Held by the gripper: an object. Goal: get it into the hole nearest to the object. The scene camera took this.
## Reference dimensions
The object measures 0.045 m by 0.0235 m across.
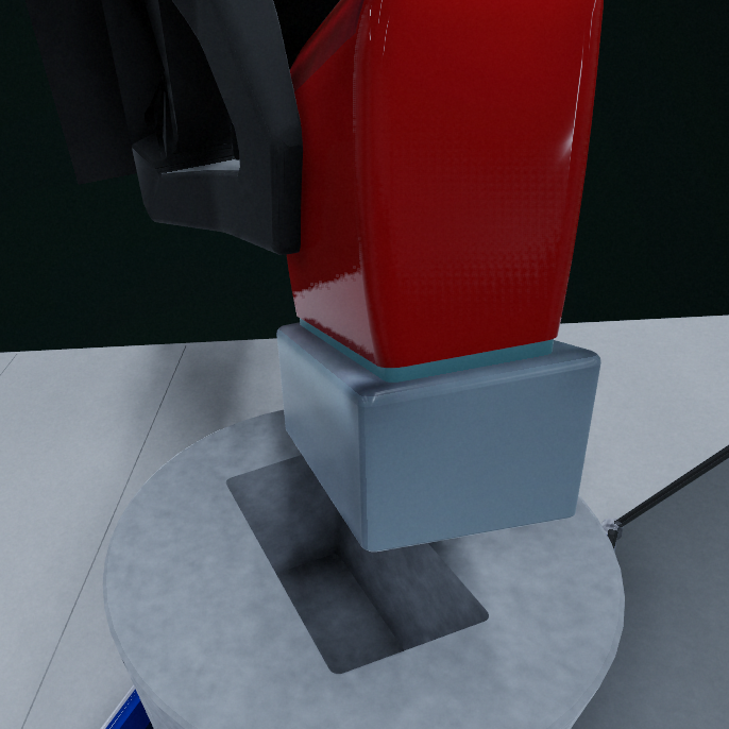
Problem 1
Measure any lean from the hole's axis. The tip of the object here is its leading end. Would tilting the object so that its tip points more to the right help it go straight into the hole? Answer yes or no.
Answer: no

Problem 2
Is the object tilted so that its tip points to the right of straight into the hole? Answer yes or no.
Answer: yes

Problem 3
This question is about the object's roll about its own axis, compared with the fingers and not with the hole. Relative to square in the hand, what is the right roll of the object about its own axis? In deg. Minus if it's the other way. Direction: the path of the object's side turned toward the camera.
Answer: 2.6

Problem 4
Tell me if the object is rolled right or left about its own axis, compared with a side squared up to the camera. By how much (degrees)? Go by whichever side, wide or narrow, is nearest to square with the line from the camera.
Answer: 20.5° right

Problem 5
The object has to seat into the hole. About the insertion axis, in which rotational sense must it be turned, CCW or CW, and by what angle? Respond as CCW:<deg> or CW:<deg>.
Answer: CCW:10.8

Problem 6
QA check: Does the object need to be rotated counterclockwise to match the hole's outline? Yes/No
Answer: Yes

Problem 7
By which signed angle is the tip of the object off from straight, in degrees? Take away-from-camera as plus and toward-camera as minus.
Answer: -16.0°

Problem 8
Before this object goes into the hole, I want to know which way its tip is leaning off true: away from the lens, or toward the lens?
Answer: Toward the lens

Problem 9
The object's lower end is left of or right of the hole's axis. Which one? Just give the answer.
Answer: Right

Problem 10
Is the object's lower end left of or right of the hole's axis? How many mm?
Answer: 8 mm right
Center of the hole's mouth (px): (337, 538)
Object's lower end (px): (396, 462)
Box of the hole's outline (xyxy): [223, 442, 493, 676]
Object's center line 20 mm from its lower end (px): (396, 317)

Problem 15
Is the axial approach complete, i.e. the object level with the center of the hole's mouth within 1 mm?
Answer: No
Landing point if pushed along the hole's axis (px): (387, 537)
